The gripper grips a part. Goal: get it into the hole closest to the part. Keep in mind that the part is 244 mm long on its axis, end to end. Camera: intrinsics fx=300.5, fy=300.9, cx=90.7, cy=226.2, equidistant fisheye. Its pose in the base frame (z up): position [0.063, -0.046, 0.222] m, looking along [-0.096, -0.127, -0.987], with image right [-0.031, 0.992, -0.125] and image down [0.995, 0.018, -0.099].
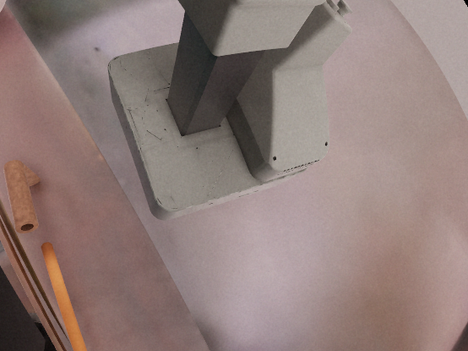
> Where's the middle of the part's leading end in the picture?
(45, 244)
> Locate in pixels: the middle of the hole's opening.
(27, 227)
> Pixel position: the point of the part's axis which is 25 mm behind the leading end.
(57, 283)
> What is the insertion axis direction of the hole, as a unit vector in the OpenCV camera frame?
[-0.31, -0.85, 0.44]
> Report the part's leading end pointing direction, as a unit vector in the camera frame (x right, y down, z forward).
[-0.32, -0.85, 0.42]
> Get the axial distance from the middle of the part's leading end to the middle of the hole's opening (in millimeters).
10 mm
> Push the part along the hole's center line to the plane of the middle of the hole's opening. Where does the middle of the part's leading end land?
(41, 229)
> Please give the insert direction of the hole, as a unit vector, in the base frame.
[-0.88, -0.37, -0.31]
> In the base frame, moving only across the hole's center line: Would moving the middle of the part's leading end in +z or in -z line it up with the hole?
+z
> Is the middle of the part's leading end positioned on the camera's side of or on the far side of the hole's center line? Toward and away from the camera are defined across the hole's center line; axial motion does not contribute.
far side
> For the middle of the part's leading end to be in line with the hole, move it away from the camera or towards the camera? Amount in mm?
towards, 7 mm
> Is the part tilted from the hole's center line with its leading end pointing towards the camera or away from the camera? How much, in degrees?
towards, 1°
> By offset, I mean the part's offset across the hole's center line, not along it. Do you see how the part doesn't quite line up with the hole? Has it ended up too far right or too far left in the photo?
It's ended up too far right.
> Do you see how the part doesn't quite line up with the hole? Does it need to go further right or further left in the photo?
It needs to go further left.
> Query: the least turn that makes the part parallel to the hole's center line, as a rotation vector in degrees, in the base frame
[1, -1, -1]
